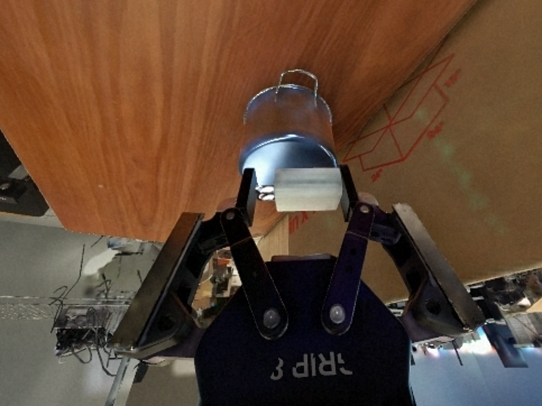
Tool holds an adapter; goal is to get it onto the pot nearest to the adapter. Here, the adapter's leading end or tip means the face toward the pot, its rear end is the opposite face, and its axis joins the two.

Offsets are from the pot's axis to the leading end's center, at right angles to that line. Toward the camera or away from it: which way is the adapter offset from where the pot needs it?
Toward
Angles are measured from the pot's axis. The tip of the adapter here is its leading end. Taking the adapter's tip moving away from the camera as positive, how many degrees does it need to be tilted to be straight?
6°
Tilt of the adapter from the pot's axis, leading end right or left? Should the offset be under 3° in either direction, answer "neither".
neither
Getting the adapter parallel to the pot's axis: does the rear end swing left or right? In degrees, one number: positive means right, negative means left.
1
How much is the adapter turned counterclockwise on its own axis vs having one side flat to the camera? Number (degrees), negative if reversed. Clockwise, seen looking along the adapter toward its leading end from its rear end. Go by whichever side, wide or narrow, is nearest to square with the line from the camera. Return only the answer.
-4
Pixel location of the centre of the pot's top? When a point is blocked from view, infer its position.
x=289, y=173
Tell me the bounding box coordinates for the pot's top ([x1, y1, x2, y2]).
[240, 138, 336, 199]
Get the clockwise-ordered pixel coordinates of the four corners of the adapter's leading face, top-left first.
x=275, y=166, x=338, y=166, x=332, y=186, x=278, y=187
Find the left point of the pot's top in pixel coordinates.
x=241, y=175
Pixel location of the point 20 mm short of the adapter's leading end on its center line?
x=307, y=200
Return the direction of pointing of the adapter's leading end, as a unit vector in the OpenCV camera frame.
[-0.04, -0.83, 0.55]
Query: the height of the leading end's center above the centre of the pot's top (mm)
15.7 mm
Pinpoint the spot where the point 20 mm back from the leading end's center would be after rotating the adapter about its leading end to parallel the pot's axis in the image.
x=308, y=198
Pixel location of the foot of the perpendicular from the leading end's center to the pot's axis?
x=289, y=188
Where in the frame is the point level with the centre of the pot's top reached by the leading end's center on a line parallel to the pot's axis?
x=305, y=162
